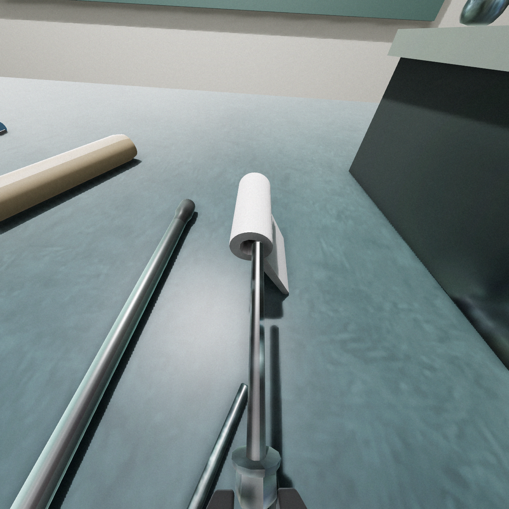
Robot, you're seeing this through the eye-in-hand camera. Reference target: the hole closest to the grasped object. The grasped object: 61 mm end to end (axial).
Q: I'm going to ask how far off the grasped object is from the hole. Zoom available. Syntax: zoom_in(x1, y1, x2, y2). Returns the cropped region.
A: zoom_in(170, 210, 350, 390)
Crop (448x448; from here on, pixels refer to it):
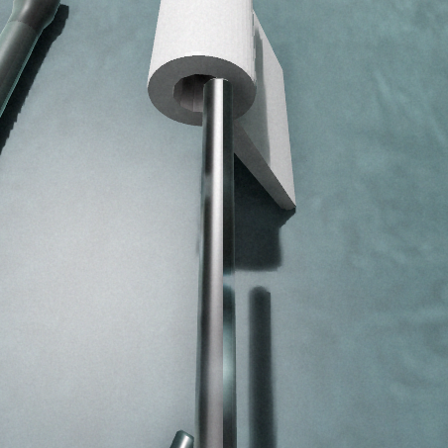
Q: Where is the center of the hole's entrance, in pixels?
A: [201, 94]
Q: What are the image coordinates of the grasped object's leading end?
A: [218, 84]
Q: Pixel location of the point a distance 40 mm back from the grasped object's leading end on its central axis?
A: [215, 411]
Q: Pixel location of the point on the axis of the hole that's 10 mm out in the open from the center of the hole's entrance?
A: [198, 143]
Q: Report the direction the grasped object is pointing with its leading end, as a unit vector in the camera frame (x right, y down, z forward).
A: [0.02, -0.87, 0.48]
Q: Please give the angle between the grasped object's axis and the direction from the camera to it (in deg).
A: 58 degrees
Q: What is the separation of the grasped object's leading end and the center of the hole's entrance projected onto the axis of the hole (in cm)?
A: 0.4 cm
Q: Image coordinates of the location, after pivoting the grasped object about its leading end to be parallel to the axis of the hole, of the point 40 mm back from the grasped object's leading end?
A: [208, 412]
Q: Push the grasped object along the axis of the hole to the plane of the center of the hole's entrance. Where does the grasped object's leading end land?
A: [218, 64]
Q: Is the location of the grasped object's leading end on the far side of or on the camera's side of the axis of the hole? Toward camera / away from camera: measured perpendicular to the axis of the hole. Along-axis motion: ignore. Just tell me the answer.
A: camera's side
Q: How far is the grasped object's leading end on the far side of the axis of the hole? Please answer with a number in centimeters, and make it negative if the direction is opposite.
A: -0.7
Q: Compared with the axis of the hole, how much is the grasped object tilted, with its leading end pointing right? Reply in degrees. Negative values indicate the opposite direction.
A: -1
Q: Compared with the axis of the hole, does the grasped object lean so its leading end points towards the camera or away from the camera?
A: towards
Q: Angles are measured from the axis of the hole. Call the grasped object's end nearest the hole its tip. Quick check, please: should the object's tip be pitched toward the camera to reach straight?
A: No
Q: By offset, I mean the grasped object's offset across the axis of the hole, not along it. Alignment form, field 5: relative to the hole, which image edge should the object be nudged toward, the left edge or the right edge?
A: Left edge
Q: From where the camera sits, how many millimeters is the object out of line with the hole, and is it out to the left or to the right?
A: 3 mm, to the right
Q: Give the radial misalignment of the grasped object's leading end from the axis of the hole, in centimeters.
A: 0.8 cm
